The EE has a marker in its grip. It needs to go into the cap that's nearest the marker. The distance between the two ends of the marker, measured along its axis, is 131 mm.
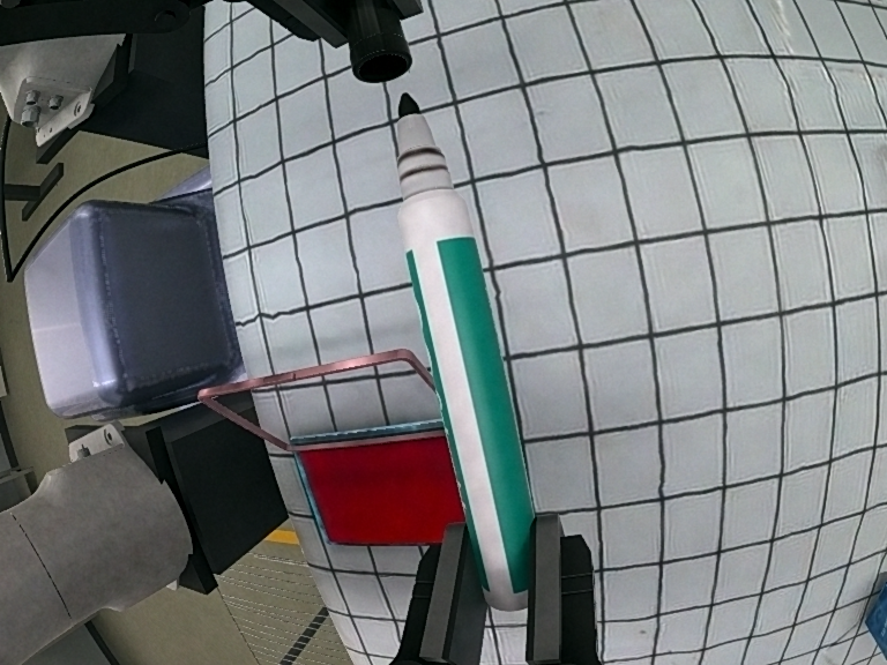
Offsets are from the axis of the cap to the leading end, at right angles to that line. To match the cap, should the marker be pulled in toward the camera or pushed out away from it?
Pushed out

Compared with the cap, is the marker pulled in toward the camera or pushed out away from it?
Pulled in

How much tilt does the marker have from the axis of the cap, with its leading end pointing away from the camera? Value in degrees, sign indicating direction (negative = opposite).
2.1

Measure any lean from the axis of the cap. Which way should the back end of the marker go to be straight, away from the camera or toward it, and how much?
Away from the camera, 2.1 degrees.
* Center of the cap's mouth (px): (383, 68)
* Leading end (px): (404, 93)
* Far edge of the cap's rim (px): (386, 79)
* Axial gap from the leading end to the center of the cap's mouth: 11.4 mm
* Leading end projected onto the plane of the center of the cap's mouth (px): (395, 58)
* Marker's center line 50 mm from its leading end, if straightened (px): (451, 286)
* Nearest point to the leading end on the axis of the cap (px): (391, 103)
